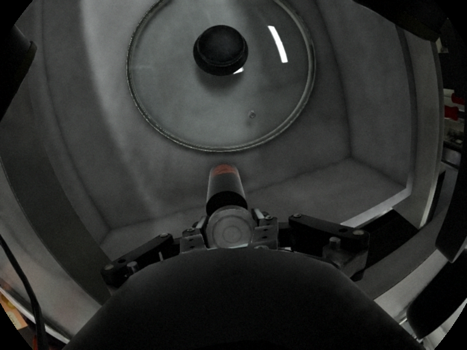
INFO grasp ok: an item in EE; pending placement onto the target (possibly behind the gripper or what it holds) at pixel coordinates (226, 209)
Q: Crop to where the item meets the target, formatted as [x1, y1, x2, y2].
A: [160, 160, 260, 260]
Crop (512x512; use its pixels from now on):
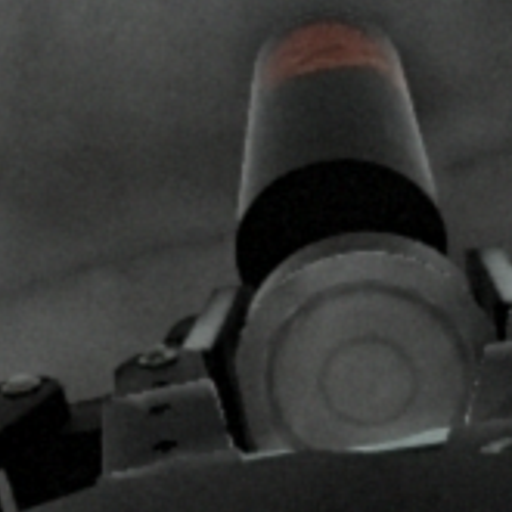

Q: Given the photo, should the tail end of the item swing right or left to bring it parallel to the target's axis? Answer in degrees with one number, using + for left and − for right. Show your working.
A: Leading end at [367, 352]
10 mm back along its center line: [368, 375]
If it were straight, that would be at [371, 393]
The difference has a component of 1.8 px left
At about 6.62 px/mm, that's 1.8 / 6.62 = 0.3 mm
Its tail end leans asin(0.3 / 10) = 2° that way, so its leading end points right
=> -2

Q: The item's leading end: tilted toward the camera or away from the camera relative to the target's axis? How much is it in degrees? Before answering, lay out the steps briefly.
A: Leading end at [367, 352]
10 mm back along its center line: [368, 375]
If it were straight, that would be at [371, 393]
The difference has a component of 15.6 px toward the camera
At about 4.91 px/mm, that's 15.6 / 4.91 = 3.2 mm
Its tail end leans asin(3.2 / 10) = 19° that way, so its leading end points away from the camera
=> Away, 19 degrees
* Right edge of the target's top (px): [448, 243]
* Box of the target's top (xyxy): [234, 158, 447, 338]
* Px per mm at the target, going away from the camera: 4.5
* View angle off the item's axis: 21 degrees
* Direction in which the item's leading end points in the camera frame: [-0.02, -0.07, 1.00]
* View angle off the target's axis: 33 degrees
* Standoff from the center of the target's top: 29.4 mm
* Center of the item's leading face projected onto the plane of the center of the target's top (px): [356, 254]
